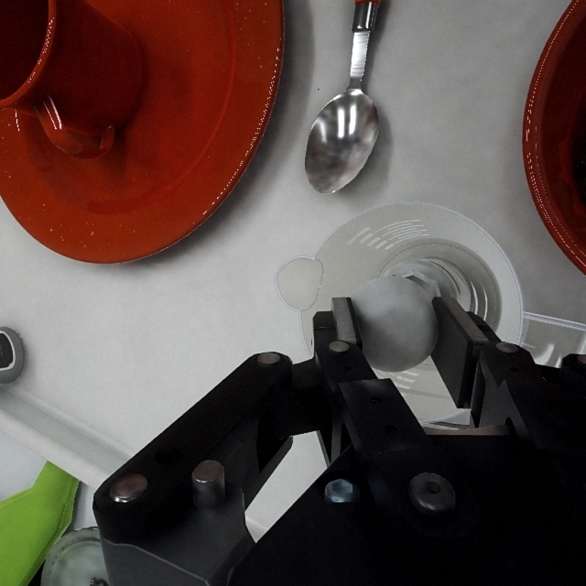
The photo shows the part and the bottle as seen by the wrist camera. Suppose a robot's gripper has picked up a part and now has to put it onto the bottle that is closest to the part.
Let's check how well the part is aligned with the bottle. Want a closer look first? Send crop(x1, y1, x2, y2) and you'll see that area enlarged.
crop(310, 250, 480, 420)
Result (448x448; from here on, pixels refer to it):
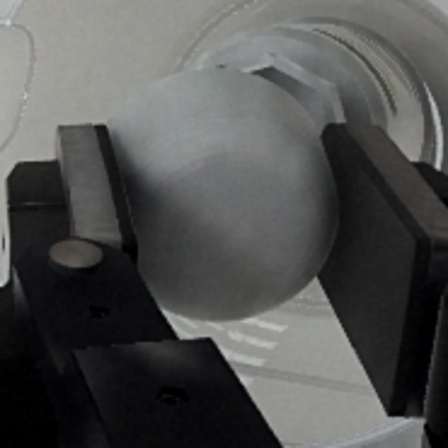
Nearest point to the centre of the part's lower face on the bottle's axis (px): (221, 144)
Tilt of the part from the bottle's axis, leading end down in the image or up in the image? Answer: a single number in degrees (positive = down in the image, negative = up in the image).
-20
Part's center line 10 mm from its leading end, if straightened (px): (188, 185)
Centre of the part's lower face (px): (205, 180)
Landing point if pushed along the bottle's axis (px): (241, 169)
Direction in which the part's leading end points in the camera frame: [0.01, -0.36, 0.93]
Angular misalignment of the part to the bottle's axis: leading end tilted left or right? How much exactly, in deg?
21 deg left
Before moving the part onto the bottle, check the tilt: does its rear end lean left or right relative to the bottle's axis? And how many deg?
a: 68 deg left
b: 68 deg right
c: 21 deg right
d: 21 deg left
c
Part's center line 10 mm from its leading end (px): (219, 212)
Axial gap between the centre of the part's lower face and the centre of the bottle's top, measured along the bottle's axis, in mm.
Unclear from nearly end-on: probably 22 to 42 mm. A look from the side would settle it.
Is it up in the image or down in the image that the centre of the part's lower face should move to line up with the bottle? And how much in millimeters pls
5 mm up
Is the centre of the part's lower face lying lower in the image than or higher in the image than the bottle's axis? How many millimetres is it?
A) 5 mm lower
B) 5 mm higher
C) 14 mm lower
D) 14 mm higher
A
